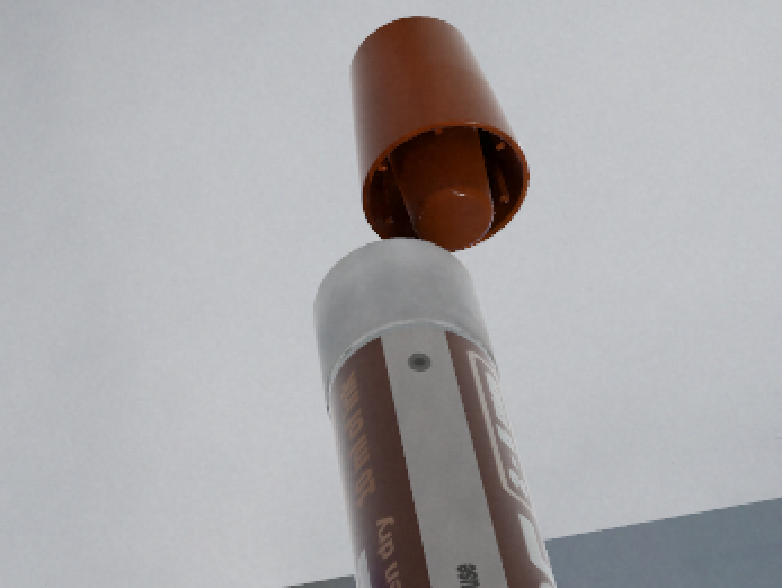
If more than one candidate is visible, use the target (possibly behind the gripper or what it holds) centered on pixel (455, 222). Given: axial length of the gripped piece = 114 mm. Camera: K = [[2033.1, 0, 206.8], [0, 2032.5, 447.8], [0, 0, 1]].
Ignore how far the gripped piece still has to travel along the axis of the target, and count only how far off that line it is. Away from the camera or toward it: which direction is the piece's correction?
Toward the camera.
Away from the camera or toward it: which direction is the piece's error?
Away from the camera.
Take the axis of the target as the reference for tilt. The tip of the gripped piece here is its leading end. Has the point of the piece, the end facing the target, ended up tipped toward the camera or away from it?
Away from it
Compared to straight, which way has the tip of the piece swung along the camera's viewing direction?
Away from the camera
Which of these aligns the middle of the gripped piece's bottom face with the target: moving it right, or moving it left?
right
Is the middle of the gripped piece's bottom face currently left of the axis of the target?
yes
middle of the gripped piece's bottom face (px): (394, 307)
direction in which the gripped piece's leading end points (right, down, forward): [-0.04, -0.60, 0.80]
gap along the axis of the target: 6 mm
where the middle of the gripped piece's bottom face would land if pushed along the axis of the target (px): (385, 271)
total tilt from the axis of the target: 10°
